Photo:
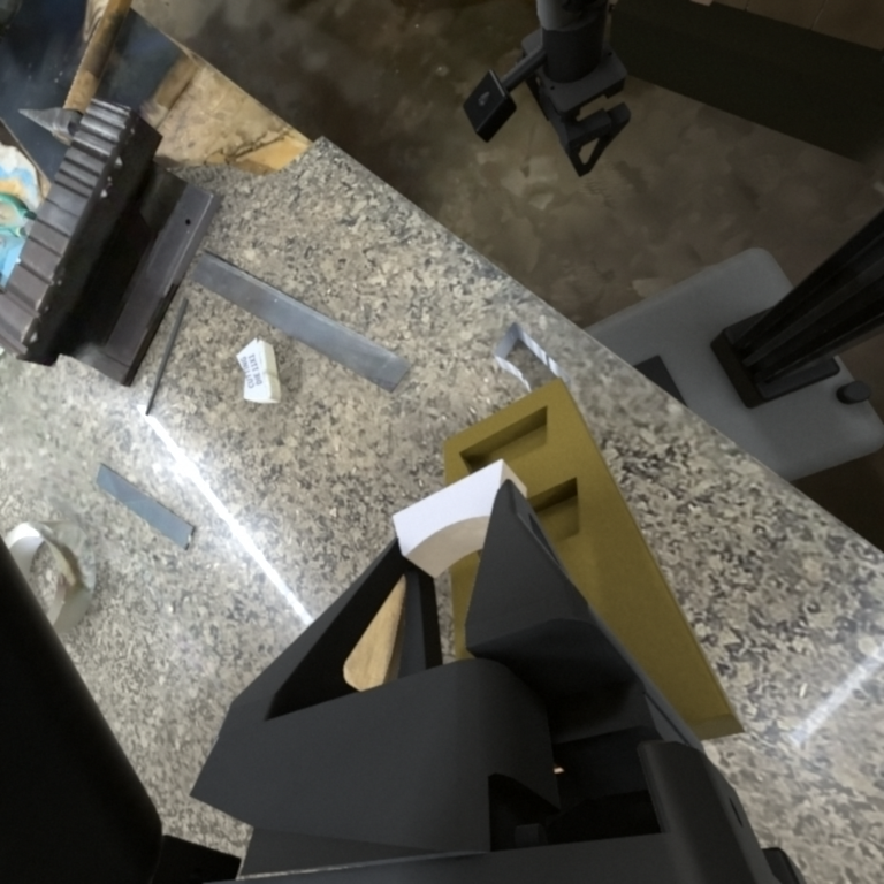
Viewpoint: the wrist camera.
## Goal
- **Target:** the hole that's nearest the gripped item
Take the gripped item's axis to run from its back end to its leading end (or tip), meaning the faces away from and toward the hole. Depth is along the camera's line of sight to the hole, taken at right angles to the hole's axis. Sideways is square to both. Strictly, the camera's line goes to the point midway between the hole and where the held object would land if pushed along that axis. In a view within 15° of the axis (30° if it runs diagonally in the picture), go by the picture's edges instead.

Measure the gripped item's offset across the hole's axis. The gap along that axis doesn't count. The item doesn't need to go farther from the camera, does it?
Yes, it does.
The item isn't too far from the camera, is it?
No, it isn't.
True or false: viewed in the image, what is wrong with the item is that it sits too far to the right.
False
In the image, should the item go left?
No
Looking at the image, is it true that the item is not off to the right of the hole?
Yes
